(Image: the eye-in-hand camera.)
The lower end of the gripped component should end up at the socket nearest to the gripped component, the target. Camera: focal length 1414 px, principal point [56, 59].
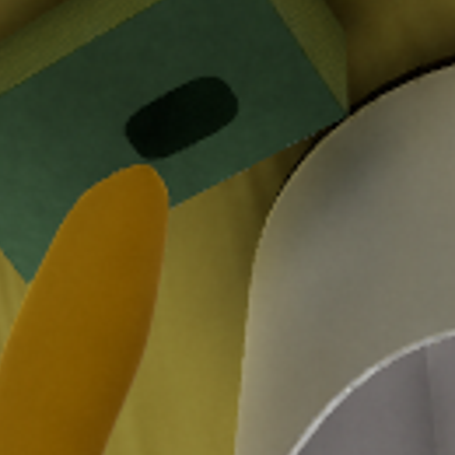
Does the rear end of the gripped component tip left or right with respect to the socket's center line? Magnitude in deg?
Left, 1°
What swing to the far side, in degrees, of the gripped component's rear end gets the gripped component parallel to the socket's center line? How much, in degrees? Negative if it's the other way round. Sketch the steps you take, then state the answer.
Leading end at [125, 183]
50 mm back along its center line: [67, 366]
If it were straight, that would be at [77, 358]
The difference has a component of 10.5 px to the far side
At about 6.07 px/mm, that's 10.5 / 6.07 = 1.7 mm
Its rear end leans asin(1.7 / 50) = 2° that way, so its leading end points to the near side
=> -2
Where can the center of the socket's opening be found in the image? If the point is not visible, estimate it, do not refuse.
[181, 118]
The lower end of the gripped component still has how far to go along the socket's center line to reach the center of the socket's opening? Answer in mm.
29.7 mm
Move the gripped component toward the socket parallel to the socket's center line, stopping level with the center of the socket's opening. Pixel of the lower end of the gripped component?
[146, 107]
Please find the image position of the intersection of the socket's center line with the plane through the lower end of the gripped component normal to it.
[164, 195]
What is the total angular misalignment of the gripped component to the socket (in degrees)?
2°
